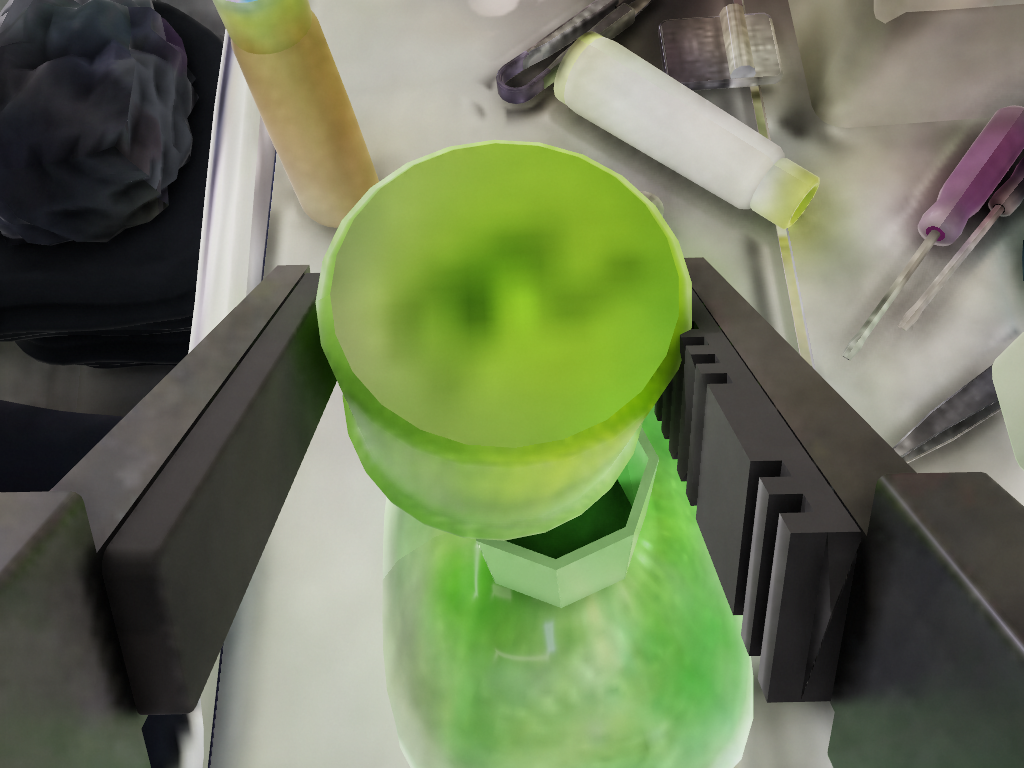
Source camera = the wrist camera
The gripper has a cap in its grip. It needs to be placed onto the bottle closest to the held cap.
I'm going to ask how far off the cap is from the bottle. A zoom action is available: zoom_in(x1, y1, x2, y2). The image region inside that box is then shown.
zoom_in(160, 90, 740, 670)
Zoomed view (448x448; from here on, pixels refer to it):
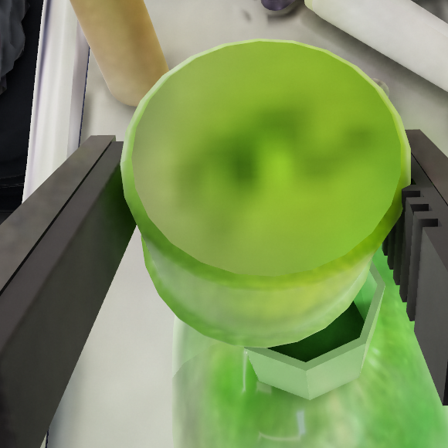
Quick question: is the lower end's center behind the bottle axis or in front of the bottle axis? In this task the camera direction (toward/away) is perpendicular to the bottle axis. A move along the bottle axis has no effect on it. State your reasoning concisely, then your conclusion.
Lower end at [258, 235], bottle at [302, 287]
Gap along the axis ≈ 19.8 mm
Pushed straight on, it lands at [267, 277]
Its miss has a component of 15.6 px away from the viewer
Scale that way ≈ 5.0 px/mm
Offset = 15.6 / 5.0 = 3.1 mm
=> Behind
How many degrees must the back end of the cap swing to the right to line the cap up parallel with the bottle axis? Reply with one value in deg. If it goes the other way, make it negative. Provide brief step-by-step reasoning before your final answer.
Lower end at [258, 235]
30 mm back along its center line: [252, 148]
If it were straight, that would be at [236, 135]
The difference has a component of 13.9 px to the right
At about 8.31 px/mm, that's 13.9 / 8.31 = 1.7 mm
Its back end leans asin(1.7 / 30) = 3° that way, so its lower end points to the left
=> -3
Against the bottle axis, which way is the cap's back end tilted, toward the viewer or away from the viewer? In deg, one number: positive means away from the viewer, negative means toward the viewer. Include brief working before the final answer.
If it were straight, the cap would be seen about 24° from end-on
It's seen about 20° from end-on
Its back end leans 24 - 20 = 4° toward the viewer, so its lower end points away from the viewer
=> -4
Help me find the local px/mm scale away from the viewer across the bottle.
5.1
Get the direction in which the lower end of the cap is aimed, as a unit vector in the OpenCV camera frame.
[0.00, 0.36, 0.93]
